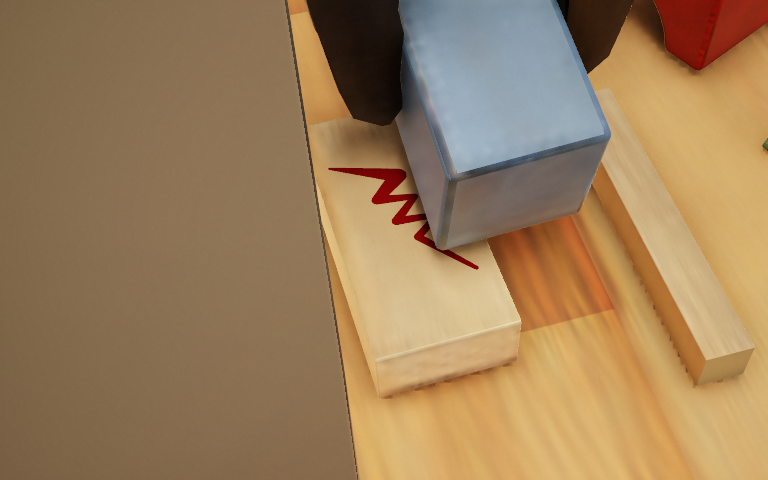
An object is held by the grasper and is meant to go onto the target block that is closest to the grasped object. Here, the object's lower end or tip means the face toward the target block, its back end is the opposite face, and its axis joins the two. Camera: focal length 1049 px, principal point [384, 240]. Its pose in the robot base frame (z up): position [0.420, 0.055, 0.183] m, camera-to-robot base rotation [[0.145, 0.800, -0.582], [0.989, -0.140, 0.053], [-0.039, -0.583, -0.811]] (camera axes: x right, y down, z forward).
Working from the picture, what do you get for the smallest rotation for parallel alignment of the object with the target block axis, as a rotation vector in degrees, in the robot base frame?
[2, -14, 0]

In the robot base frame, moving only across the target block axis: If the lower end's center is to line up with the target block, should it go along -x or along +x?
+x

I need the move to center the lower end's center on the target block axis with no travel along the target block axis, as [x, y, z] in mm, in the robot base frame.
[18.2, -15.5, 0.0]

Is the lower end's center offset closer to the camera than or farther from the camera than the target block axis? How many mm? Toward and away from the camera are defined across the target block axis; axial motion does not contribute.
farther, 20.6 mm

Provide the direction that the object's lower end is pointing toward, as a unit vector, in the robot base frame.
[-0.25, -0.04, -0.97]

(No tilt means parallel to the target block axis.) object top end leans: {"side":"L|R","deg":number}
{"side":"R","deg":5}

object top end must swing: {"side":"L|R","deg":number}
{"side":"L","deg":5}

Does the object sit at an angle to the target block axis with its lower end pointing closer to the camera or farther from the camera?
farther
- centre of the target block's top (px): [402, 216]
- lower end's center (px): [463, 102]
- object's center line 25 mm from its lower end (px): [477, 33]
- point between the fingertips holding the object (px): [457, 62]
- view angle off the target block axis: 37°
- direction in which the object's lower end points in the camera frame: [-0.04, 0.37, 0.93]
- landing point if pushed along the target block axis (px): [461, 137]
